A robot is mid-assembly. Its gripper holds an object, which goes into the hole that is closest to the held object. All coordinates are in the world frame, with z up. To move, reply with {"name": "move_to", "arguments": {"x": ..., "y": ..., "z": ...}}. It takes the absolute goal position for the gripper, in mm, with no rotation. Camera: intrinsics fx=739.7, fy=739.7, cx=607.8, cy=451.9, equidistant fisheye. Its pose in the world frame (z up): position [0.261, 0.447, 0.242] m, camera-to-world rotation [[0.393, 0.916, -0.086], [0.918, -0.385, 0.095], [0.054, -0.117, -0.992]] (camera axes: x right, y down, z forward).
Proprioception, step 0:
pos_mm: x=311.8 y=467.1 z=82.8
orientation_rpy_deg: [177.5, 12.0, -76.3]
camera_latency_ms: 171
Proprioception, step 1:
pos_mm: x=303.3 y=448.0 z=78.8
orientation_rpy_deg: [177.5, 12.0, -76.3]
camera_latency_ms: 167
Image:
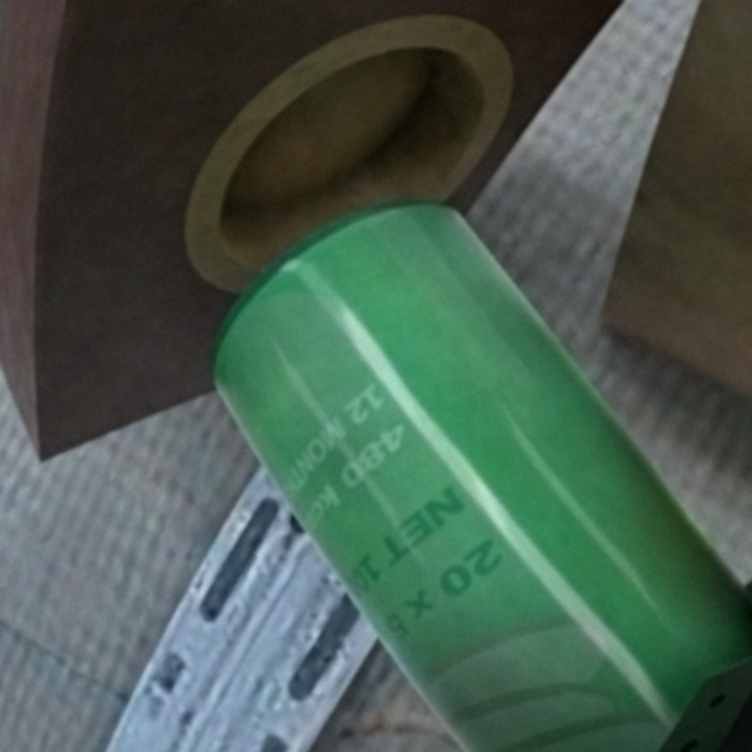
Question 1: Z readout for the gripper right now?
78.8
